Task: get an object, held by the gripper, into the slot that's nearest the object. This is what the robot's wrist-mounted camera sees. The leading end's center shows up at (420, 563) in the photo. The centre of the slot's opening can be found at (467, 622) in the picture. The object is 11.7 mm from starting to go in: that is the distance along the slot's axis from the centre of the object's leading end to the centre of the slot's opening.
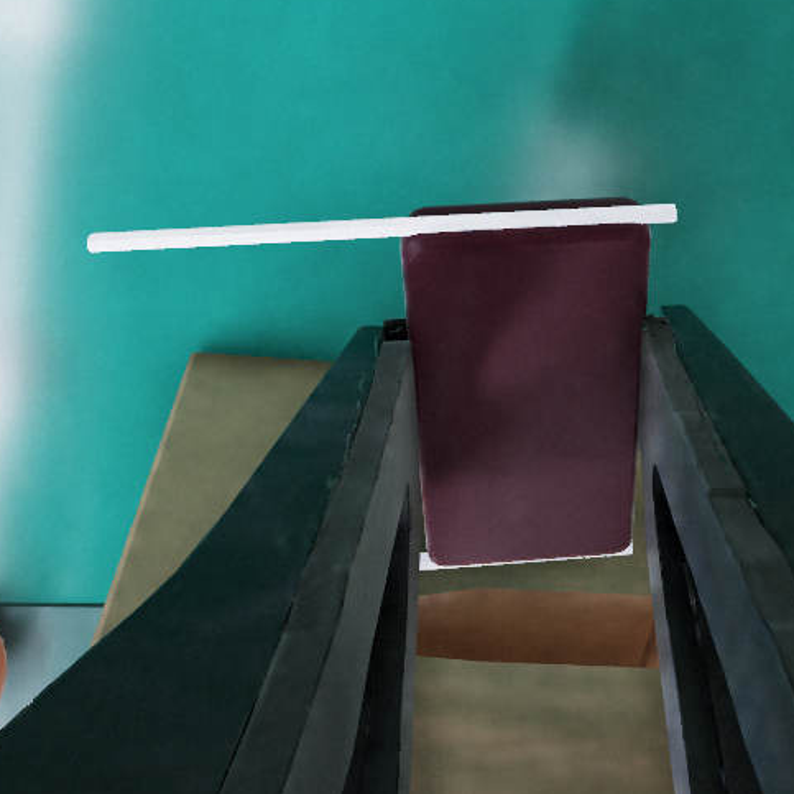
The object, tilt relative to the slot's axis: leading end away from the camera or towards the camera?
Towards

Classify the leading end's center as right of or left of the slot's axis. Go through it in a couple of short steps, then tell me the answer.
Leading end at (420, 563), slot at (467, 622)
Gap along the axis ≈ 11.7 mm
Pushed straight in, it lands at (410, 631)
Its miss has a component of 54.7 px left
Scale that way ≈ 9.02 px/mm
Offset = 54.7 / 9.02 = 6.1 mm
Answer: Left

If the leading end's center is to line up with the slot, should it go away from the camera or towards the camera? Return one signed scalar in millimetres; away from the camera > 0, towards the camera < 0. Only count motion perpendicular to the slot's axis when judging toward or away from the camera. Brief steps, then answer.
Leading end at (420, 563), slot at (467, 622)
Gap along the axis ≈ 11.7 mm
Pushed straight in, it lands at (410, 631)
Its miss has a component of 17.5 px towards the camera
Scale that way ≈ 9.01 px/mm
Offset = 17.5 / 9.01 = 1.9 mm
Answer: +1.9

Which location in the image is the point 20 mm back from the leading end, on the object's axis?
(408, 420)

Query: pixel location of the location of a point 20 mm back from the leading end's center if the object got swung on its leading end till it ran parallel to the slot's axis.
(439, 430)

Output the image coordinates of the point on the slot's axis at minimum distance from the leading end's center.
(480, 555)
